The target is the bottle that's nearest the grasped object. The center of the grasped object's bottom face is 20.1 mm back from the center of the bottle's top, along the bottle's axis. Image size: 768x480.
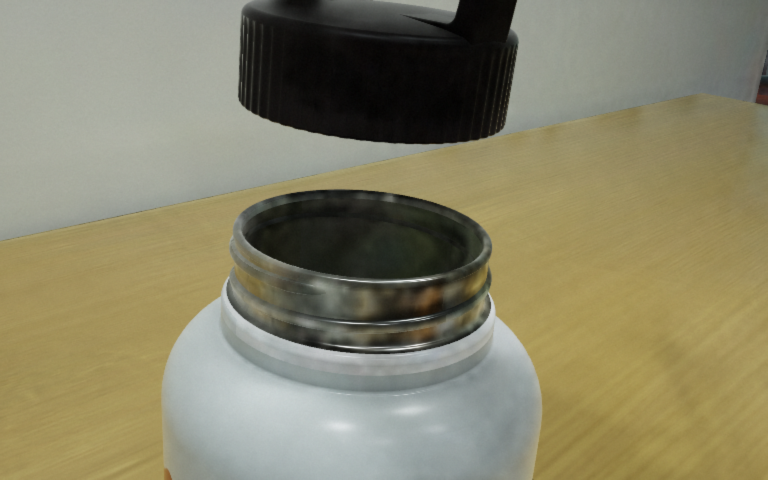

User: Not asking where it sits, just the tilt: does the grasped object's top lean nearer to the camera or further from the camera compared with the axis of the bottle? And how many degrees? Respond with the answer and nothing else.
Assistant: Nearer, 1°
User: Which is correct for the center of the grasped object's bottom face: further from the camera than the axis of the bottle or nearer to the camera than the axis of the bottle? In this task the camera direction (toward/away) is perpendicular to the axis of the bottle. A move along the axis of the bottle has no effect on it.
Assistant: Further
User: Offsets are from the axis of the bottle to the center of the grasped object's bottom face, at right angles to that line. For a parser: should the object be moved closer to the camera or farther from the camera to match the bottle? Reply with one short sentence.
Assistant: It should be moved closer to the camera.
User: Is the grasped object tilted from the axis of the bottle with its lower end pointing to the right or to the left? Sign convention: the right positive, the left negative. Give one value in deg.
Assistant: -1
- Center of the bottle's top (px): (364, 228)
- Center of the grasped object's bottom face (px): (372, 108)
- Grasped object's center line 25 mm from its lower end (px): (382, 8)
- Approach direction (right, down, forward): [-0.08, 0.93, 0.36]
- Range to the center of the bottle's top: 18.3 cm
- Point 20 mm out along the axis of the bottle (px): (371, 142)
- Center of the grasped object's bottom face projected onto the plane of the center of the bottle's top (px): (366, 183)
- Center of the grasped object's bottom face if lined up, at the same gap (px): (371, 141)
